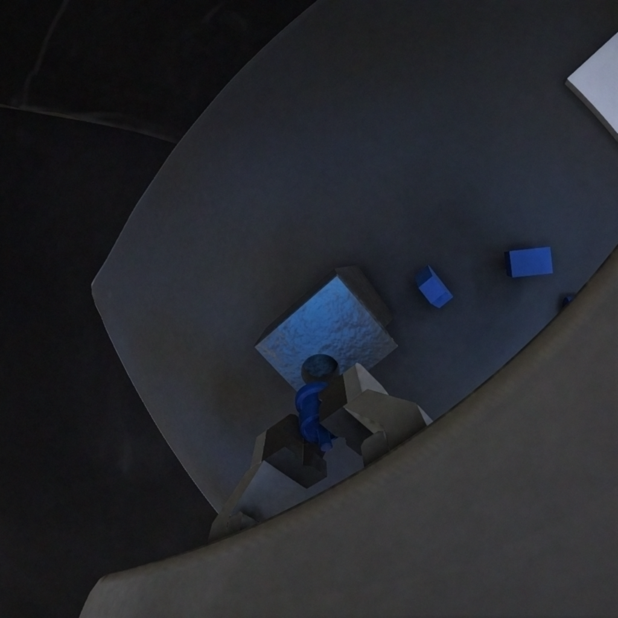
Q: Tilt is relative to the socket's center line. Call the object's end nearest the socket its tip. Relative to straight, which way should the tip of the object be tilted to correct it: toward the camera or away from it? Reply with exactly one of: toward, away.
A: away

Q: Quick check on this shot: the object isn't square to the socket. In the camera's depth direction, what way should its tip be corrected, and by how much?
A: Away from the camera, 14°

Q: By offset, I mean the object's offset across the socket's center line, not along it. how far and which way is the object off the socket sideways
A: 1.0 mm left

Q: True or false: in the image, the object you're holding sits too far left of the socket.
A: True

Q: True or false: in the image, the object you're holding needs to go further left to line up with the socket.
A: False

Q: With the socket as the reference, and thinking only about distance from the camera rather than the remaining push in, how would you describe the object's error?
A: Closer to the camera than the target

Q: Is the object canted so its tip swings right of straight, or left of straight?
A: Left
